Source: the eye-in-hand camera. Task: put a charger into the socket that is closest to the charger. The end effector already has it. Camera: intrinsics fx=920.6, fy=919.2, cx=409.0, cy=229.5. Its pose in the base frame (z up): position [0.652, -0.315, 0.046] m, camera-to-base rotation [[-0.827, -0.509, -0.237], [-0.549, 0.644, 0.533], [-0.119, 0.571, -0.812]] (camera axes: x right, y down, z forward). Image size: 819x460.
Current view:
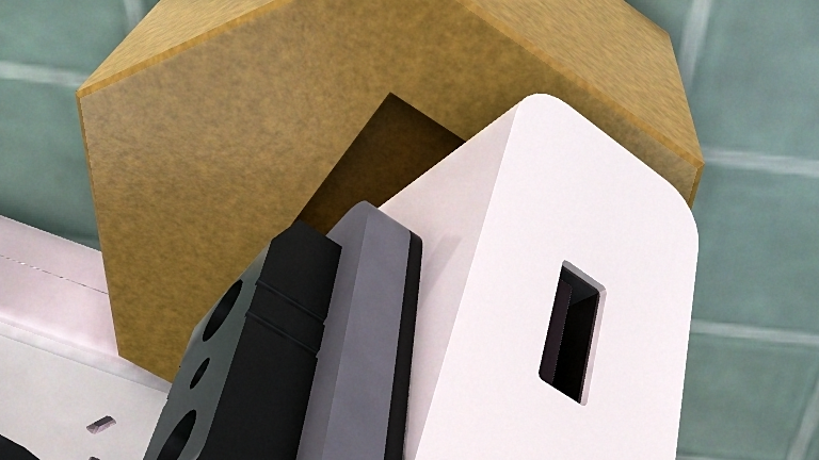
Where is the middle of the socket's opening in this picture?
[375, 274]

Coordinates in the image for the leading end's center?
[476, 231]

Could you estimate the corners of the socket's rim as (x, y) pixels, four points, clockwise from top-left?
[389, 91], [566, 207], [363, 415], [211, 331]

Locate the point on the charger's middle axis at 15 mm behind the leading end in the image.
[447, 331]

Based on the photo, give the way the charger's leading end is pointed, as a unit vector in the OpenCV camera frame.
[0.27, -0.76, 0.59]

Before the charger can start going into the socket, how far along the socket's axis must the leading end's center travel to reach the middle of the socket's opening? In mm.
10.4 mm

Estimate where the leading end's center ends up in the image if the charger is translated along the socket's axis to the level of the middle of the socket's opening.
[481, 187]

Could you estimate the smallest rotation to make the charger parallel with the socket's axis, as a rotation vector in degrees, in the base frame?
[19, 2, 0]

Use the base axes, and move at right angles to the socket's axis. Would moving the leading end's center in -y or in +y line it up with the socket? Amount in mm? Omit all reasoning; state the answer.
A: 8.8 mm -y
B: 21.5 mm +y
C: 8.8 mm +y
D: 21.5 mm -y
B

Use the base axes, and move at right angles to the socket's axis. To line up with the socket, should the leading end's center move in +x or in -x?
+x

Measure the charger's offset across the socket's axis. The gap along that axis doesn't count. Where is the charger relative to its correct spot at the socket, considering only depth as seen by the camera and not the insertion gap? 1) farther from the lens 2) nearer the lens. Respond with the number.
2

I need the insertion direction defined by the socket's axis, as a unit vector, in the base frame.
[0.00, 0.00, -1.00]

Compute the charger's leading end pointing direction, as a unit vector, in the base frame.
[0.03, -0.33, -0.94]

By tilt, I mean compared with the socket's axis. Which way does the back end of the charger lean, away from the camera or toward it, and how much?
Away from the camera, 18 degrees.

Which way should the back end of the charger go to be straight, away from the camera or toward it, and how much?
Toward the camera, 18 degrees.

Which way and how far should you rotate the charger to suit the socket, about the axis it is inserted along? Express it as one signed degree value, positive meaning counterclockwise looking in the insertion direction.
+5°

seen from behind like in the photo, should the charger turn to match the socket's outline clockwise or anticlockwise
anticlockwise

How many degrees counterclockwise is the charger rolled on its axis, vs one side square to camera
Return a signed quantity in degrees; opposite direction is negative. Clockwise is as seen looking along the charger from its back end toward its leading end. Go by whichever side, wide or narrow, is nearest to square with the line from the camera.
-28

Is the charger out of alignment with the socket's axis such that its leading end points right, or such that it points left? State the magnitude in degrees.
7° right
